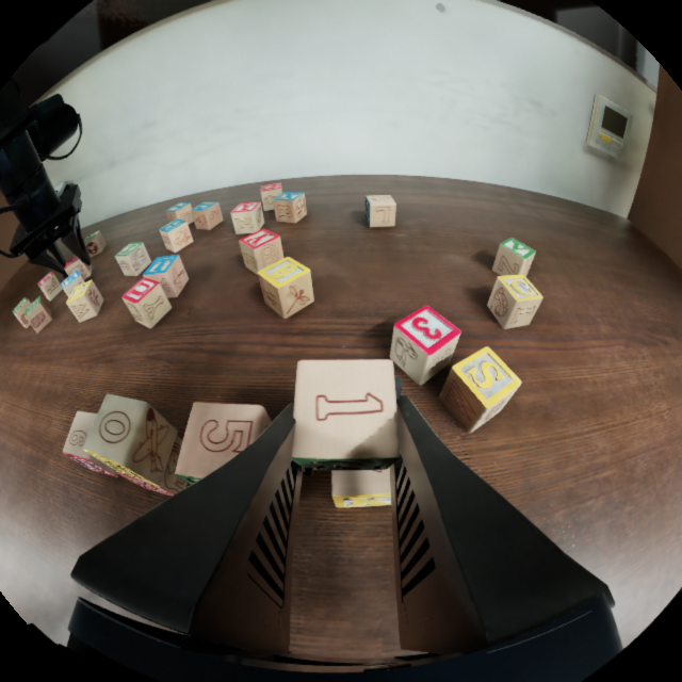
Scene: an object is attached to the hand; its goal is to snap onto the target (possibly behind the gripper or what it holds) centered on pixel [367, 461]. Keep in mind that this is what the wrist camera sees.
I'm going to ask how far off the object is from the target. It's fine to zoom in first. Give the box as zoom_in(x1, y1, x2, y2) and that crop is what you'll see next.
zoom_in(230, 340, 430, 540)
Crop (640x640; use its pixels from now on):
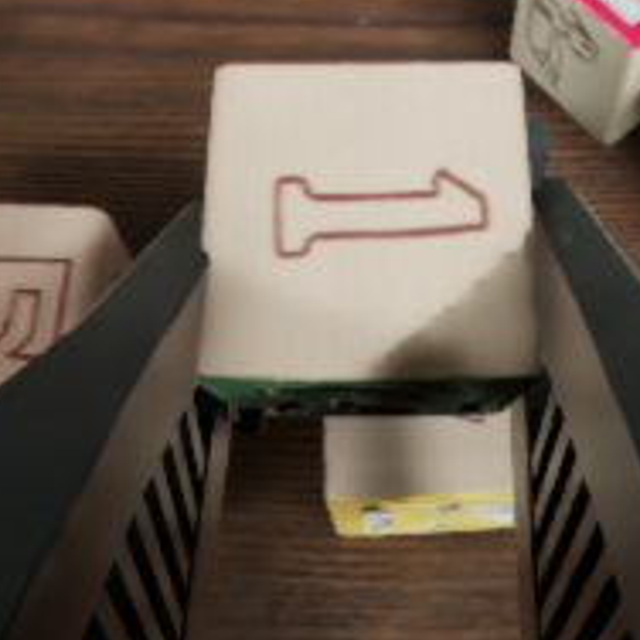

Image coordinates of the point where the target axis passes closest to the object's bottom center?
(445, 338)

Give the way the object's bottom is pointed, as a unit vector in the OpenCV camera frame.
[0.03, 0.52, 0.86]

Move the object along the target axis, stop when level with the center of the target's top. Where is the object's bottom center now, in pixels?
(373, 346)

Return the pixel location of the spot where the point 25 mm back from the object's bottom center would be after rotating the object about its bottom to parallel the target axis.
(364, 182)

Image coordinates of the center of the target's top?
(438, 388)

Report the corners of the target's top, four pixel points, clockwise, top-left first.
(323, 291), (537, 279), (563, 488), (325, 502)

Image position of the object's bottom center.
(370, 290)

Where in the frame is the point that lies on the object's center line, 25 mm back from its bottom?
(367, 228)

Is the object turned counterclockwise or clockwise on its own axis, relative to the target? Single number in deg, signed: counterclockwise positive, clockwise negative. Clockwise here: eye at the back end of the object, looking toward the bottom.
-2

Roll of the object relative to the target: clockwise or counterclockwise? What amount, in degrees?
Clockwise, 2 degrees

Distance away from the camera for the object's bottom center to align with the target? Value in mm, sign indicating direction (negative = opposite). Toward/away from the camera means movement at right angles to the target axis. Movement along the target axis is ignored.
-5.8

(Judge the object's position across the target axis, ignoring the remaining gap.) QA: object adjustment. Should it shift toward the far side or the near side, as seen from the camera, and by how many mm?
Near side, 5.8 mm

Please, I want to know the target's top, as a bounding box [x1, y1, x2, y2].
[323, 279, 563, 502]

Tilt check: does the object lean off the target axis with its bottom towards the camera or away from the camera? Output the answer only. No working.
Away

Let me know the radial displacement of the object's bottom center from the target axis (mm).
10.5 mm

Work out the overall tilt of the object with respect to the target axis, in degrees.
11 degrees
